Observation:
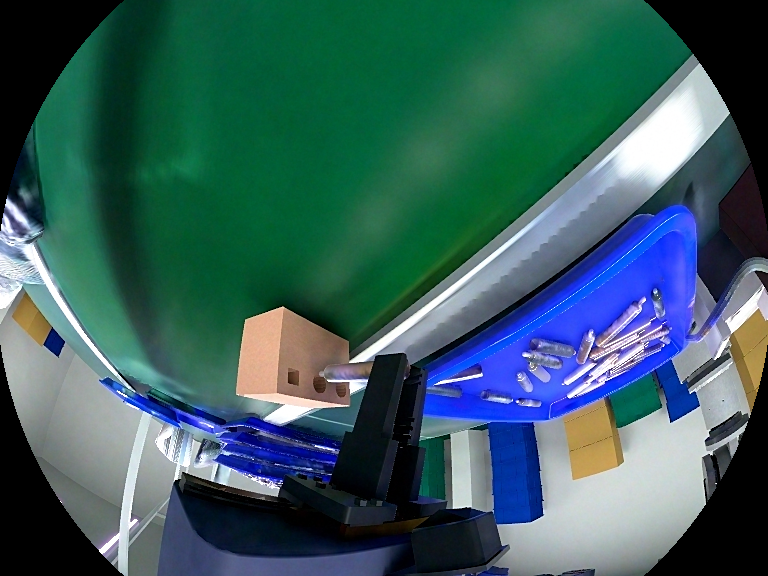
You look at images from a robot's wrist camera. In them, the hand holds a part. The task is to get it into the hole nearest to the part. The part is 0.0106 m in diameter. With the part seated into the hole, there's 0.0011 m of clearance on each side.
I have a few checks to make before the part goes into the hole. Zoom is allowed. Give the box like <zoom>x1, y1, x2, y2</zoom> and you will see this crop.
<zoom>290, 320, 390, 420</zoom>
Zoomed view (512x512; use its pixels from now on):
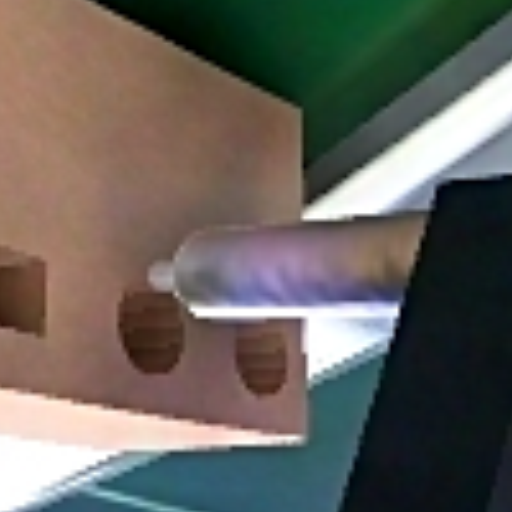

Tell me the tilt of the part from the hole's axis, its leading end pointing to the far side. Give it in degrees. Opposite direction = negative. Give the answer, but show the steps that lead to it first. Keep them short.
If it were straight, the part would be seen about 52° from end-on
It's seen about 37° from end-on
Its rear end leans 52 - 37 = 15° to the near side, so its leading end points to the far side
Answer: 15

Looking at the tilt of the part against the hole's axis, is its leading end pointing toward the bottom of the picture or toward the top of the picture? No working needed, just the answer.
up

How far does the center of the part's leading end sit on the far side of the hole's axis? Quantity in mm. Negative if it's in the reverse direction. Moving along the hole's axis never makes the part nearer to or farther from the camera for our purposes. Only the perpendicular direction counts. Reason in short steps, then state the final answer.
Leading end at [157, 275], hole at [152, 326]
Gap along the axis ≈ 0.5 mm
Pushed straight in, it lands at [154, 276]
Its miss has a component of 9.5 px to the far side
Scale that way ≈ 4.98 px/mm
Offset = 9.5 / 4.98 = 1.9 mm
Answer: 1.9

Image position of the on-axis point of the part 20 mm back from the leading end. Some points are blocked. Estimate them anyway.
[262, 271]

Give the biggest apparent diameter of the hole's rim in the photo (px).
102

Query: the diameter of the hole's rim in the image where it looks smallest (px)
64

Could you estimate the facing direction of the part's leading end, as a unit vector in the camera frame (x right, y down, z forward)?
[-0.77, 0.25, 0.59]

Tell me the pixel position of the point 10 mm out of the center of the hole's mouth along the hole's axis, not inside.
[216, 319]

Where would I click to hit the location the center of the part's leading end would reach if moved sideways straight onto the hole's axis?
[155, 326]
